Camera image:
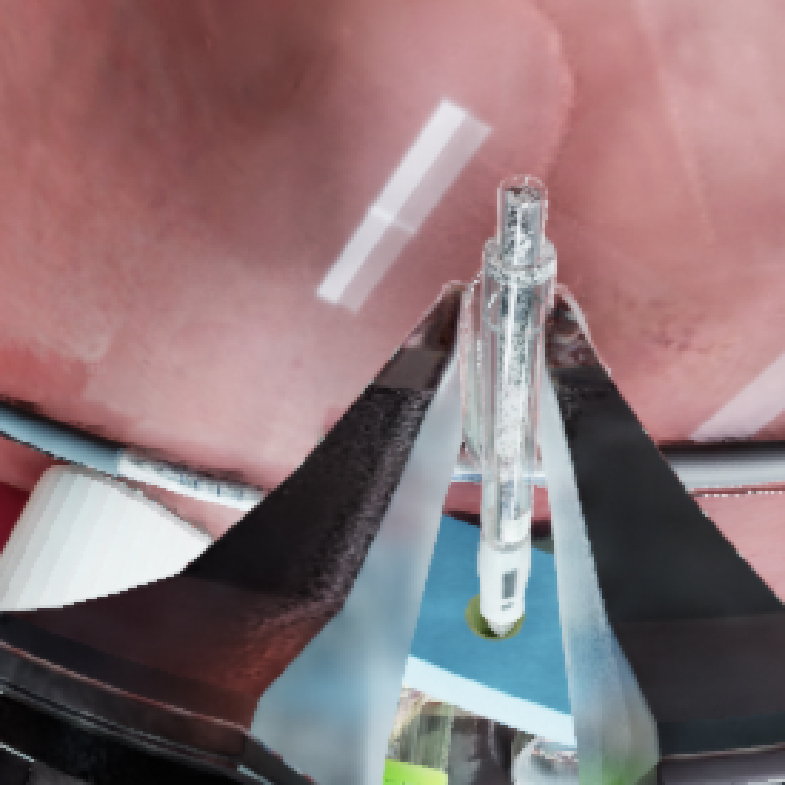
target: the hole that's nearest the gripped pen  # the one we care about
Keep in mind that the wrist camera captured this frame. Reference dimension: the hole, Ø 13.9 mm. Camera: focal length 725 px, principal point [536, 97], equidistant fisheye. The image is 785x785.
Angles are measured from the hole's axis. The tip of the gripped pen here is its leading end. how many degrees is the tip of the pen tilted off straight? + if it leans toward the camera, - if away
+4.3°
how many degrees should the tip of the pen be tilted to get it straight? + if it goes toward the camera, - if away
-4.3°
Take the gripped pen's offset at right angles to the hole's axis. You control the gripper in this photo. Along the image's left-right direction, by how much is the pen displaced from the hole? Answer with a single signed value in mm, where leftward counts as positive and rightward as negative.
-2 mm
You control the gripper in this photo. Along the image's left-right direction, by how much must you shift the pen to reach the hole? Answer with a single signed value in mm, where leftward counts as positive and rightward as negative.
+2 mm
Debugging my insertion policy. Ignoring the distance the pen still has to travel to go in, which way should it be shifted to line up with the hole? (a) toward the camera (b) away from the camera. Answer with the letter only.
b
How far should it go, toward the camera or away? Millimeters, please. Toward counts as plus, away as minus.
-7 mm
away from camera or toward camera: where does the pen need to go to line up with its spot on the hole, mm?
away from camera, 7 mm
